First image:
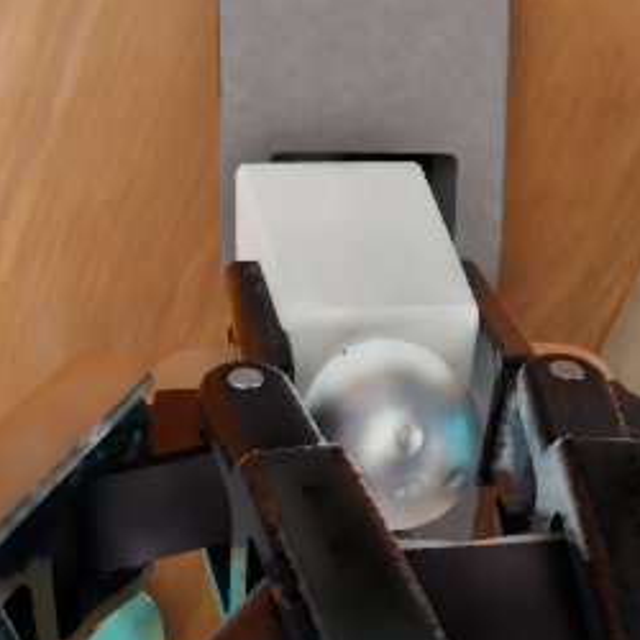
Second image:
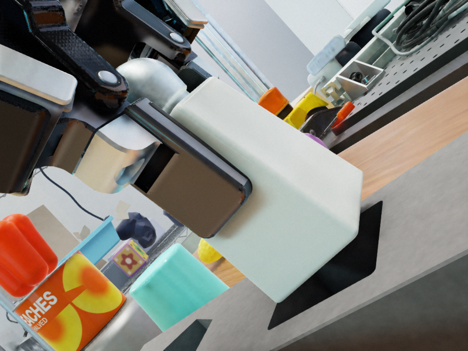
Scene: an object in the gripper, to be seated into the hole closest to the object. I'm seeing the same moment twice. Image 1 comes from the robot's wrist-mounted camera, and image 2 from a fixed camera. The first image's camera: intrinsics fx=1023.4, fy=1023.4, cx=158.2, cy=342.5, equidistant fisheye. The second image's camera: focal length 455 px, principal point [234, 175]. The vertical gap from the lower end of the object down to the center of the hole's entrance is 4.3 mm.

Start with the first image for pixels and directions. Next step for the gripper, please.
Tilt the object's back end 4 degrees left and 9 degrees up in the image, pivoting on its leading end. Shift the object 8 mm right. Then guide it straight in.
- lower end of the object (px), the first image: [326, 246]
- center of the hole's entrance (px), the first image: [362, 244]
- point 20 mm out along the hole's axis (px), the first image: [375, 271]
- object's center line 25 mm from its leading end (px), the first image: [346, 303]
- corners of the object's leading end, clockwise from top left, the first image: [235, 162], [420, 160], [408, 324], [236, 329]
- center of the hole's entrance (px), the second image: [327, 262]
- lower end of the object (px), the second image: [323, 236]
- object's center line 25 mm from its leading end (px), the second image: [257, 187]
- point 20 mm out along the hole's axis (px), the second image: [280, 213]
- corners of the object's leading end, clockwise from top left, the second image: [297, 237], [365, 171], [360, 235], [277, 307]
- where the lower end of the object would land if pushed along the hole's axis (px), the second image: [332, 246]
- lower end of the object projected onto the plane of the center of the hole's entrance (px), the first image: [324, 241]

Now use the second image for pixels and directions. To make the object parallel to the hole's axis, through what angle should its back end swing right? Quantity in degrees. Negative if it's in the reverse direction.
+10

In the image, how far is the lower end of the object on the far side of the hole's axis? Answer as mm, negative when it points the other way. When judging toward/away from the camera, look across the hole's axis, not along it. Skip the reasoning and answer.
+6

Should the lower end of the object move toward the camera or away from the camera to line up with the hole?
toward
